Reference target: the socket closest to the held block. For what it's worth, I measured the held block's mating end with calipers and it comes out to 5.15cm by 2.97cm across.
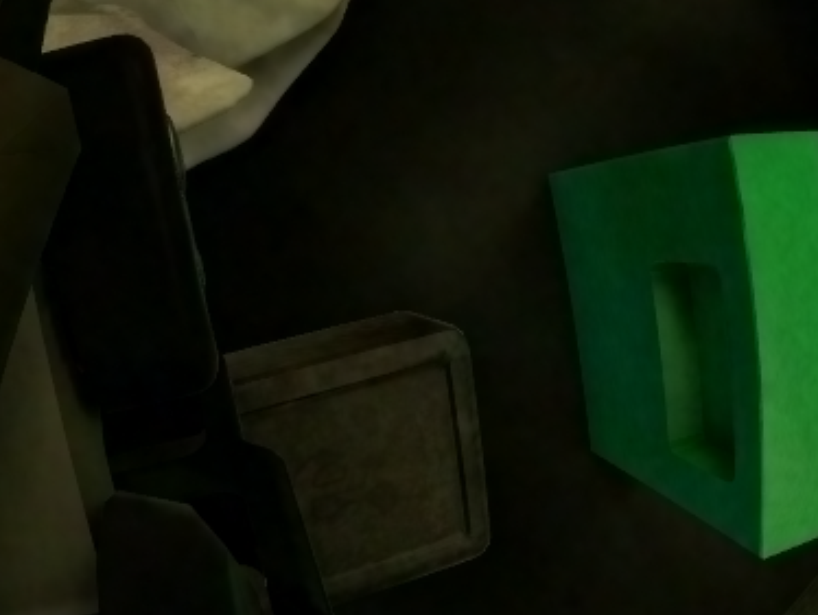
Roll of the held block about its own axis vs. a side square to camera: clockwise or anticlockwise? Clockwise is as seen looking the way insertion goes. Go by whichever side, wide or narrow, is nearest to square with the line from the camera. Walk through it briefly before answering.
Across its leading end, its midline runs from (442, 320) to (469, 520)
Square to the camera, that would run from (426, 322) to (486, 529)
So it's rolled about 22° clockwise
Final answer: Clockwise
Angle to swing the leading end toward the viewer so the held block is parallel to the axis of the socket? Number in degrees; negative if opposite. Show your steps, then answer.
If it were straight, the held block would be seen about 77° from end-on
It's seen about 68° from end-on
Its back end leans 77 - 68 = 9° toward the viewer, so its leading end points away from the viewer
Final answer: 9
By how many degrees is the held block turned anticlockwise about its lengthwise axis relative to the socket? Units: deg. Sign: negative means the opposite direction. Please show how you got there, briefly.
Across its leading end, its midline runs from (442, 320) to (469, 520)
Matched to the socket, that would run from (438, 319) to (473, 524)
So it's rolled about 5° clockwise
Final answer: -5
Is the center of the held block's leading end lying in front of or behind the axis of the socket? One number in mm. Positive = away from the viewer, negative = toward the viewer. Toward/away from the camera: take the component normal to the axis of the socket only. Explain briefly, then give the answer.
Leading end at (457, 425), socket at (693, 368)
Gap along the axis ≈ 66.4 mm
Pushed straight in, it lands at (705, 365)
Its miss has a component of 12.1 px toward the viewer
Scale that way ≈ 2.07 px/mm
Offset = 12.1 / 2.07 = 5.8 mm
Final answer: -5.8
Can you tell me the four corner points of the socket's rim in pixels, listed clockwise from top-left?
(648, 260), (719, 264), (735, 486), (669, 452)
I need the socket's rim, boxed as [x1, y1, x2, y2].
[648, 260, 735, 486]
